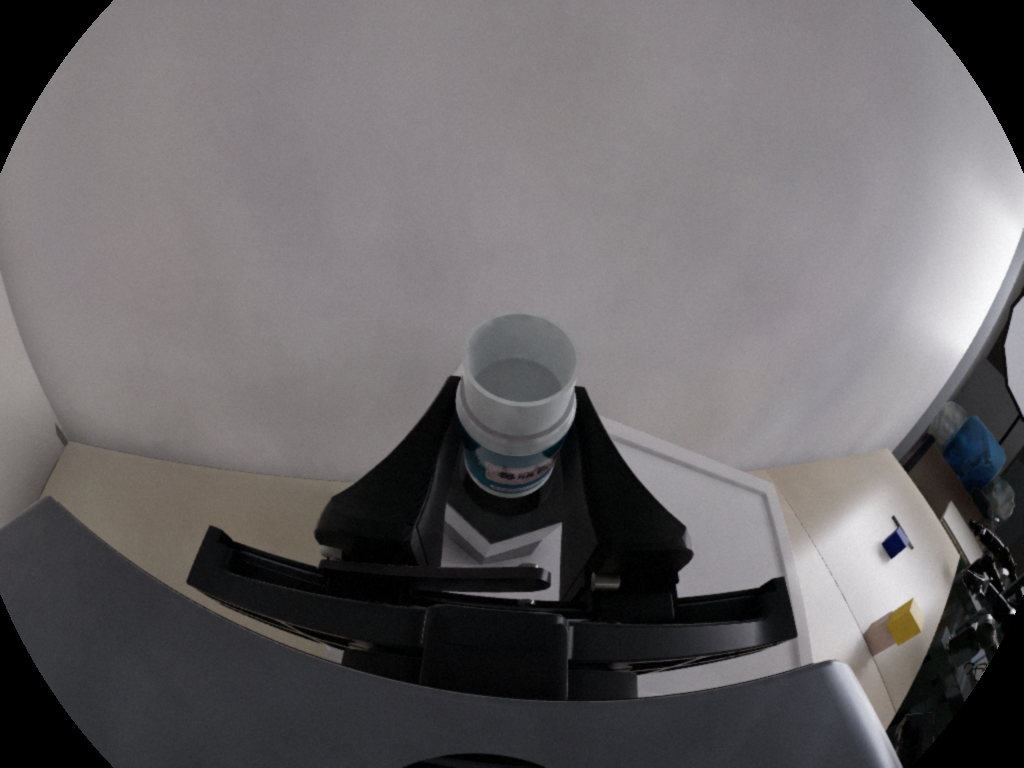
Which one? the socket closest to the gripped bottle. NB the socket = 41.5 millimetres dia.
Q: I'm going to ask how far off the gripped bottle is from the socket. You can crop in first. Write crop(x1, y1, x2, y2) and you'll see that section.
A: crop(340, 300, 630, 590)
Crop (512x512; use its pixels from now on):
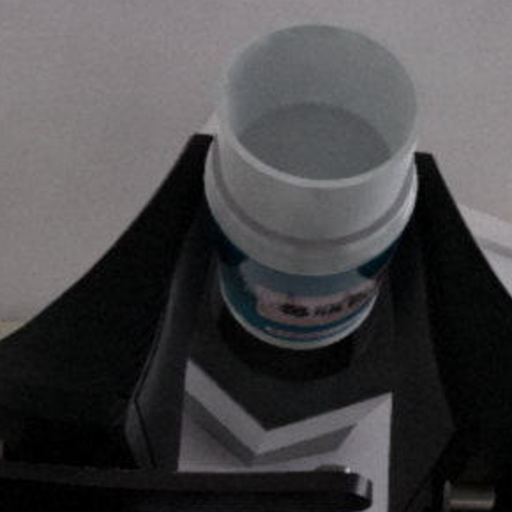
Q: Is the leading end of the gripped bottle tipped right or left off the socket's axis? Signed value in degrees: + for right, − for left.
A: 3
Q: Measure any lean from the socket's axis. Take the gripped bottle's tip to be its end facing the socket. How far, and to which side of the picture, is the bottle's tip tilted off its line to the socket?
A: 3° to the right
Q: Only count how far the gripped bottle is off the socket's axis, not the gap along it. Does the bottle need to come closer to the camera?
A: Yes.
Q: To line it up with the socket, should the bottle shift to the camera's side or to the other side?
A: the camera's side
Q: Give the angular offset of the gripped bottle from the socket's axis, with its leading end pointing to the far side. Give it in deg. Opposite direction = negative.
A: -1
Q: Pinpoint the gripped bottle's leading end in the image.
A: (299, 275)
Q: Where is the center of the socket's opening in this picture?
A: (296, 298)
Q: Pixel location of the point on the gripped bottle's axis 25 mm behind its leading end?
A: (305, 228)
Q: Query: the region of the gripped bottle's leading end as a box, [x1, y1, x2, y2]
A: [221, 207, 376, 350]
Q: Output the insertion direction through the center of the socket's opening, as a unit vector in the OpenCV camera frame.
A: [-0.11, 0.52, 0.85]
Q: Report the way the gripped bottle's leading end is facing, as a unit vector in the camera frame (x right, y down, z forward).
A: [-0.05, 0.54, 0.84]
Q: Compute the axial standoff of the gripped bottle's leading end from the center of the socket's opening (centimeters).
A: 0.9
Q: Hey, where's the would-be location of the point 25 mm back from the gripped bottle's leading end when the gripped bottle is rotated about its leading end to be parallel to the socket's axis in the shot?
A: (311, 231)
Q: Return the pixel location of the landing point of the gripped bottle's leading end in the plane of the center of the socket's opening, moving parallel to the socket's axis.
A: (295, 289)
